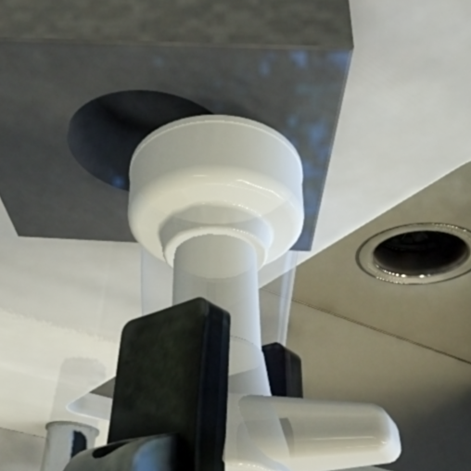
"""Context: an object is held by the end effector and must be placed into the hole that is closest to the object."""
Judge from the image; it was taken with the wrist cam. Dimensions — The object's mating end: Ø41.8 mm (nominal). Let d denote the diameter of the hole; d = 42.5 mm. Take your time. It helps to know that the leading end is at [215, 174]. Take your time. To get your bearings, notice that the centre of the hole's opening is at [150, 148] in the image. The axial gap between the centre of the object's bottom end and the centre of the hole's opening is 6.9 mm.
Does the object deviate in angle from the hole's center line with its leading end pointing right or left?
Left
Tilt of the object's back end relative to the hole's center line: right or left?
Right
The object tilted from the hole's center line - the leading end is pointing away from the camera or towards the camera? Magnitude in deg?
3 deg away
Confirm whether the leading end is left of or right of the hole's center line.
Right
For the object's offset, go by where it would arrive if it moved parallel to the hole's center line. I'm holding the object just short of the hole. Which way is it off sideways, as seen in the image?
Right.
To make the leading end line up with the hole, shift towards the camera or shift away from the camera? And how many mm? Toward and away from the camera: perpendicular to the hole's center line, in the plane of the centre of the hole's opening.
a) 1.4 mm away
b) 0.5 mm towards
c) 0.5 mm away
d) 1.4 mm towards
a
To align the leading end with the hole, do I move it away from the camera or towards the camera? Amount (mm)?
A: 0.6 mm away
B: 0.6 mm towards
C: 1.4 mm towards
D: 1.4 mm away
D
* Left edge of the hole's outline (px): [66, 138]
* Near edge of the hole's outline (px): [153, 90]
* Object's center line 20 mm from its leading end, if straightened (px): [210, 245]
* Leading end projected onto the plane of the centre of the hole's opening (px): [217, 151]
